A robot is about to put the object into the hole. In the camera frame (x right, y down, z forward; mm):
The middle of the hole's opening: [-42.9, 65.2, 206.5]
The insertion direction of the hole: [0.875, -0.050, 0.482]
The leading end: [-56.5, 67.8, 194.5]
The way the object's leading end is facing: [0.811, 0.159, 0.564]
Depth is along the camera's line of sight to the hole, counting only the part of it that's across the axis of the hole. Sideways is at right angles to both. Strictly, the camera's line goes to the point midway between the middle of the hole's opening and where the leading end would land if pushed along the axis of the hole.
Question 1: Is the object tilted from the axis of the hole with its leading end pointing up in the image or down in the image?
Down

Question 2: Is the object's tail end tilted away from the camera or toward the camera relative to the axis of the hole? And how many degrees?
10 deg toward

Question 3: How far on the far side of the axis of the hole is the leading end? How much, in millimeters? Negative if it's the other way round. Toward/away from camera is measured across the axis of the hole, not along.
-3.1

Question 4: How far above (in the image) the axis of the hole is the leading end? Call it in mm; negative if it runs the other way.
-3.0
